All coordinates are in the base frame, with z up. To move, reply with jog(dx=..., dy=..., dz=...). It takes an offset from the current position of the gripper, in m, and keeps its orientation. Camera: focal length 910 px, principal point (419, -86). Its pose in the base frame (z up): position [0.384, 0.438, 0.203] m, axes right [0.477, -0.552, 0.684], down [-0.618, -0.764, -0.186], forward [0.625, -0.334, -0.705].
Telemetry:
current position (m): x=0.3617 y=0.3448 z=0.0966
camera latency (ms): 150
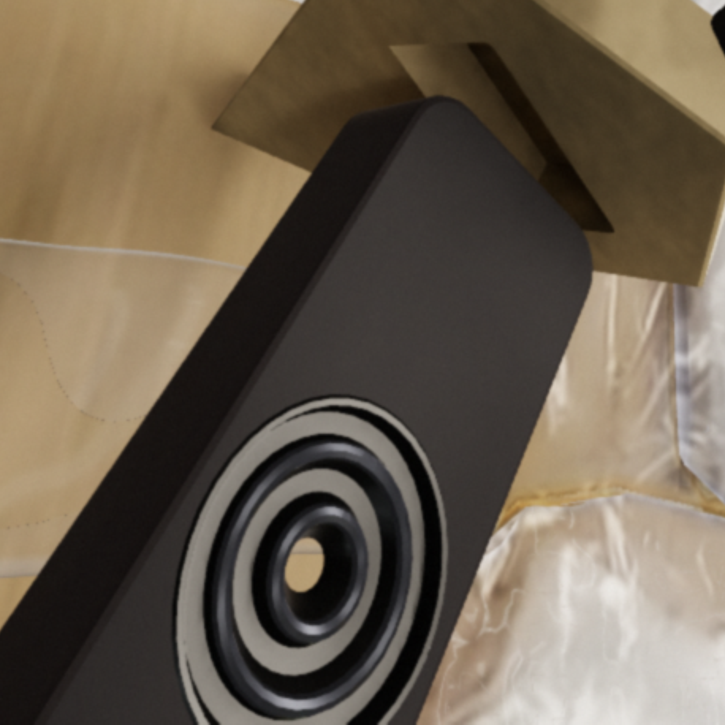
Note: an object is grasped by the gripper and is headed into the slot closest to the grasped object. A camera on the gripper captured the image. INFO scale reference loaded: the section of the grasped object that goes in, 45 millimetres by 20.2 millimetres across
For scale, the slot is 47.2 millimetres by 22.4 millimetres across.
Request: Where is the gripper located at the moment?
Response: x=0.3617 y=0.3448 z=0.0966
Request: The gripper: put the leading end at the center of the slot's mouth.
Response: jog(dx=0.0050, dy=0.0013, dz=0.0020)
